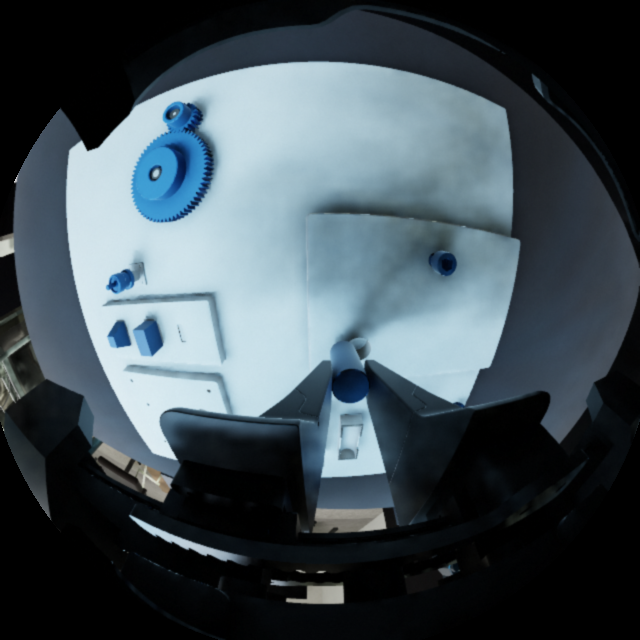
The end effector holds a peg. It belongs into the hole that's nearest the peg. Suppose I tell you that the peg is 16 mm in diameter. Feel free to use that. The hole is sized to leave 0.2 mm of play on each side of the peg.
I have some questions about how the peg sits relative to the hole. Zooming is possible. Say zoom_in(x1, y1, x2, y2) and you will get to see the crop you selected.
zoom_in(270, 310, 430, 470)
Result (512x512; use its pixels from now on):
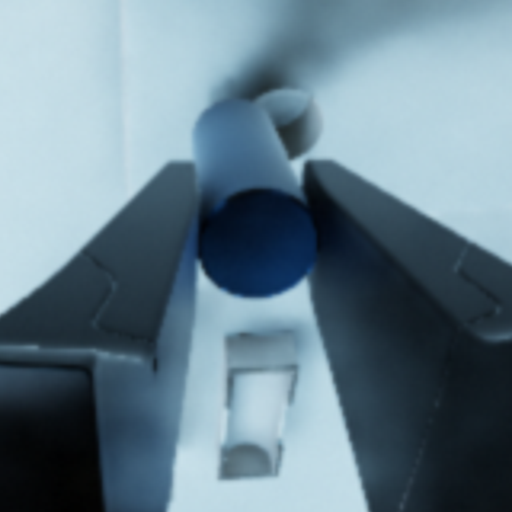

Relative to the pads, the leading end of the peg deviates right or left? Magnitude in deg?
right, 0.7°

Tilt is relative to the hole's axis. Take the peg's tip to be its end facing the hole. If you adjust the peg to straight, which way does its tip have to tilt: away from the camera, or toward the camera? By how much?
Toward the camera, 15.1 degrees

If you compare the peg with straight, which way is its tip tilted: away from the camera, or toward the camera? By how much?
Away from the camera, 15.1 degrees

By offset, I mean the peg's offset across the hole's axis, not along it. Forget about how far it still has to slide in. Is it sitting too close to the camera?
Yes
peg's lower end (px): (233, 138)
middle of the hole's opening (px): (282, 127)
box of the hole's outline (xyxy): [240, 89, 323, 162]
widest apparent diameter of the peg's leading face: 84 px
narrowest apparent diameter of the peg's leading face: 79 px
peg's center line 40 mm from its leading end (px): (253, 219)
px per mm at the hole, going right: 5.0
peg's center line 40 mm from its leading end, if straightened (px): (259, 280)
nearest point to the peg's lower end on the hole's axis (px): (285, 138)
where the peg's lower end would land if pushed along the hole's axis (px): (231, 126)
